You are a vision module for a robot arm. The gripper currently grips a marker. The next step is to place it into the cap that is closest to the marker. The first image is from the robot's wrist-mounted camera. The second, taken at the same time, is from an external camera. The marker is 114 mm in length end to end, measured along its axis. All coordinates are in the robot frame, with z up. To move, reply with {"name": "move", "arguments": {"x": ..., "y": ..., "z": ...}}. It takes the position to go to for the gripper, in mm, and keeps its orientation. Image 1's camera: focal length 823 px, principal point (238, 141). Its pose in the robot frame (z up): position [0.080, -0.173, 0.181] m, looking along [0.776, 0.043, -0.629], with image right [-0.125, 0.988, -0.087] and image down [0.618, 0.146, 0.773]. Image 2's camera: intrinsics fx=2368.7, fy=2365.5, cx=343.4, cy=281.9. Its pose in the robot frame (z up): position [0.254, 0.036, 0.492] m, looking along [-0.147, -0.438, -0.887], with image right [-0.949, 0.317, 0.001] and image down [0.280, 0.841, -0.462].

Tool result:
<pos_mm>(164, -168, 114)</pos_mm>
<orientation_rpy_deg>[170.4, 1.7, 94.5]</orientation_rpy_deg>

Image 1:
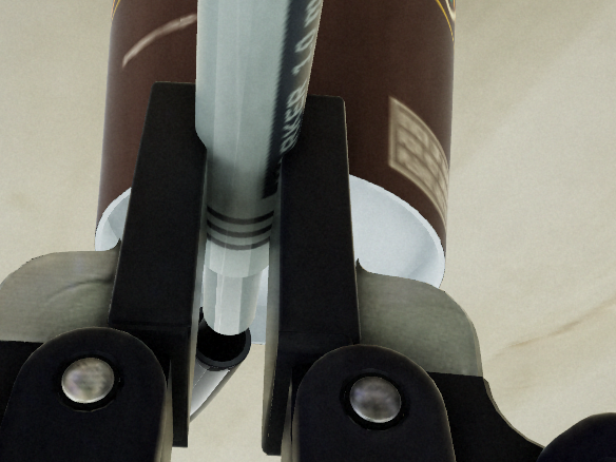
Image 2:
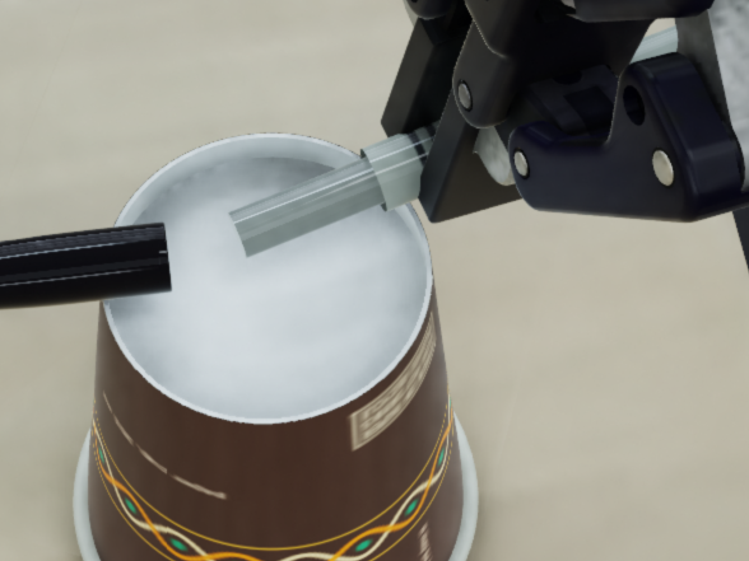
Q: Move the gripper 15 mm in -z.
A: {"name": "move", "arguments": {"x": 164, "y": -168, "z": 99}}
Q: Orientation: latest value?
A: [170.4, 1.7, 94.5]
